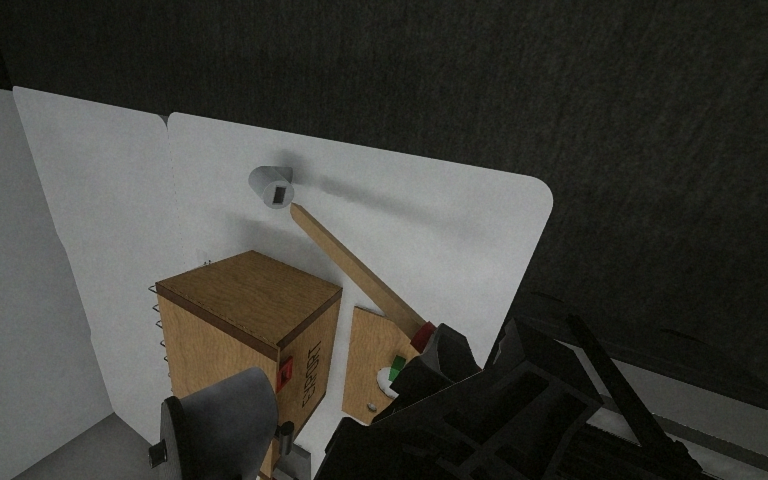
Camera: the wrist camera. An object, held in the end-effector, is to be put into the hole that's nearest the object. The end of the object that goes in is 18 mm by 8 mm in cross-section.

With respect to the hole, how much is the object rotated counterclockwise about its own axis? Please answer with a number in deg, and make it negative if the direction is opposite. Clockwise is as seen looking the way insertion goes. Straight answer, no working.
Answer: 5
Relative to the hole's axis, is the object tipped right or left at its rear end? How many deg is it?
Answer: right, 1°
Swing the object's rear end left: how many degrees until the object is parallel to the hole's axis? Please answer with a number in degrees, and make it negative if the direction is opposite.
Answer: 1
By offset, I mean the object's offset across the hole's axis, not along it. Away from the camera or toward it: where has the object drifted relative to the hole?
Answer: Away from it
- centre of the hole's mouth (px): [279, 195]
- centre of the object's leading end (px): [291, 207]
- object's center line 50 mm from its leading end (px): [313, 228]
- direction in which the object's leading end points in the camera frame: [-0.68, -0.54, 0.49]
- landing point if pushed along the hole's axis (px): [283, 198]
